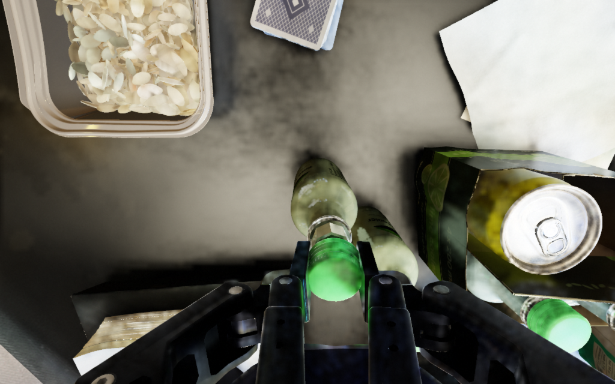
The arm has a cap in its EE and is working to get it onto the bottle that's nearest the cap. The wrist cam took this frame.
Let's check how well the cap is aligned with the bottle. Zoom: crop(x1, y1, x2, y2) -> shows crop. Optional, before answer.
crop(270, 200, 370, 300)
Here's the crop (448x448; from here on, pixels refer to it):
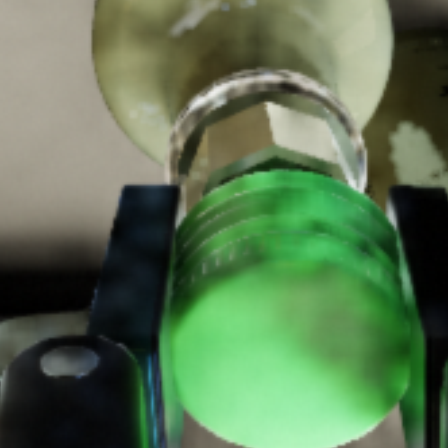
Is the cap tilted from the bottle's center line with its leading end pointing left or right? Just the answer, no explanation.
right
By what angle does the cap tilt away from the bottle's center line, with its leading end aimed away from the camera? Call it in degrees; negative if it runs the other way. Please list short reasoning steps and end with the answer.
If it were straight, the cap would be seen about 27° from end-on
It's seen about 36° from end-on
Its back end leans 36 - 27 = 9° farther from the camera, so its leading end points closer to the camera
So: -9
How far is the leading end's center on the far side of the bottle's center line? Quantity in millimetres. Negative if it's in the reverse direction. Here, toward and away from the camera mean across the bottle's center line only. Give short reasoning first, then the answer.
Leading end at (285, 260), bottle at (278, 227)
Gap along the axis ≈ 7.1 mm
Pushed straight on, it lands at (280, 232)
Its miss has a component of 4.9 px farther from the camera
Scale that way ≈ 7.96 px/mm
Offset = 4.9 / 7.96 = 0.6 mm
So: 0.6
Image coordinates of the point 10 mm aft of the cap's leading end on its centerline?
(286, 318)
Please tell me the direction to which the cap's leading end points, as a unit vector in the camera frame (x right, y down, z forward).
[0.06, -0.42, 0.90]
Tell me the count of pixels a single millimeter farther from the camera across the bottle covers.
8.0
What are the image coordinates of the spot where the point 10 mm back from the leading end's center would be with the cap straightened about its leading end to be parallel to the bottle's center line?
(294, 304)
